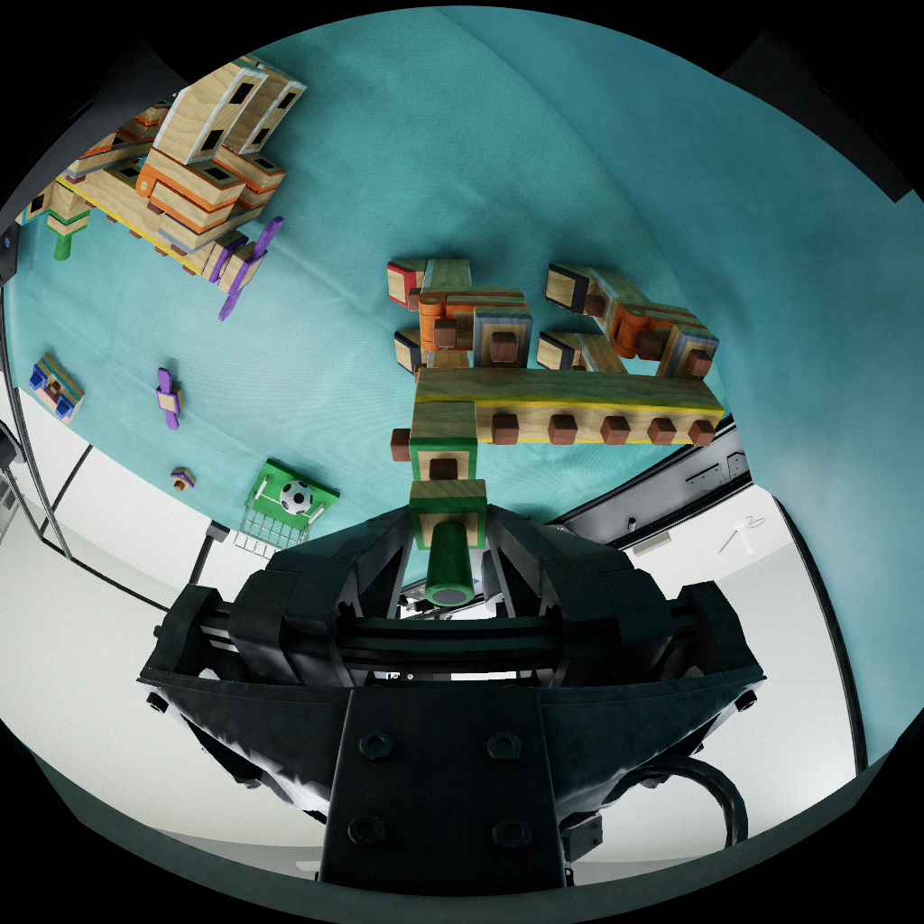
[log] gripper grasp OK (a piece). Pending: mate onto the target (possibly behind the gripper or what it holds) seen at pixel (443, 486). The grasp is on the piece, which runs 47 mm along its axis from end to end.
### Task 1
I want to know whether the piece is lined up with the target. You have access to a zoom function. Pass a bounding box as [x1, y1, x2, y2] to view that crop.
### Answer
[340, 410, 510, 580]
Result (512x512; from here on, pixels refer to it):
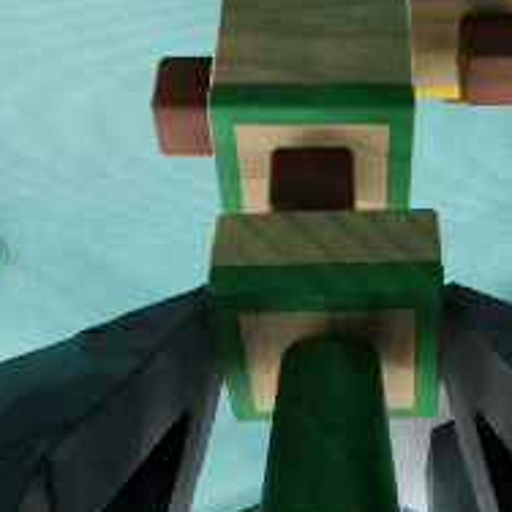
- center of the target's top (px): (311, 230)
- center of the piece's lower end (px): (331, 279)
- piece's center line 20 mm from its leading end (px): (330, 387)
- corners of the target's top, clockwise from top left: (267, 204), (353, 204), (353, 255), (272, 255)
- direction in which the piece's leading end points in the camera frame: [-0.02, -0.68, 0.73]
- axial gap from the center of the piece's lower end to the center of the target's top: 7.6 mm
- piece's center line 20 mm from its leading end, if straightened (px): (330, 394)
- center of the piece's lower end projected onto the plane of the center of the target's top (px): (331, 239)

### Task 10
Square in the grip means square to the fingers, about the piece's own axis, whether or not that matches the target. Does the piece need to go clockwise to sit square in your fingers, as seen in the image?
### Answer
Yes

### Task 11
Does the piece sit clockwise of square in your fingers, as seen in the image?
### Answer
No

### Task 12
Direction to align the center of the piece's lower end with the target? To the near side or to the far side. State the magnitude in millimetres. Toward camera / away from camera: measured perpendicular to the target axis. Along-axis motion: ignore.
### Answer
near side, 2.0 mm

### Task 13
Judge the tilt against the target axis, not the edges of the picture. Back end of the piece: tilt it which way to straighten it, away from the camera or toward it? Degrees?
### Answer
Away from the camera, 5°

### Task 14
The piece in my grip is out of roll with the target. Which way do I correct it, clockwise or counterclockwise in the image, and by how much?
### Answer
Clockwise, by 2°.

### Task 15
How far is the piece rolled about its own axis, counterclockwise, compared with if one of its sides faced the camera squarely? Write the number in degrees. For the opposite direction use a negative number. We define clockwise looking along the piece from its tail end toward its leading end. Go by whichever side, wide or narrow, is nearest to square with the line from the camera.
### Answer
3
